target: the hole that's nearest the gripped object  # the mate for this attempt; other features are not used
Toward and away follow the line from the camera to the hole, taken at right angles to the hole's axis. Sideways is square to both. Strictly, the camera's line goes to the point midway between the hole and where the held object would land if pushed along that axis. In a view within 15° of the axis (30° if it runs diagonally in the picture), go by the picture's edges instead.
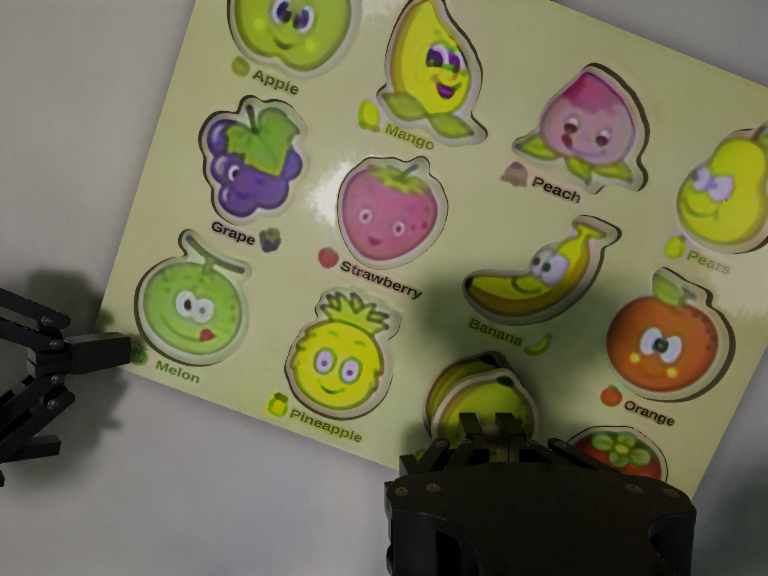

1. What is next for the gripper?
Tilt the gripped object's tail end 3.1 deg right and 3.9 deg toward the camera, pivoting on its leading end. Move the gripped object 0.61 cm toward the camera. Then slide it straight in.
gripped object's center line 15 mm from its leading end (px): [491, 441]
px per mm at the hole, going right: 2.1
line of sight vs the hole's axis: 25.0 deg
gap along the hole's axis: 0.42 cm
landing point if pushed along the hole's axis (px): [481, 420]
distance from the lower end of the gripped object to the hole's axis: 0.61 cm
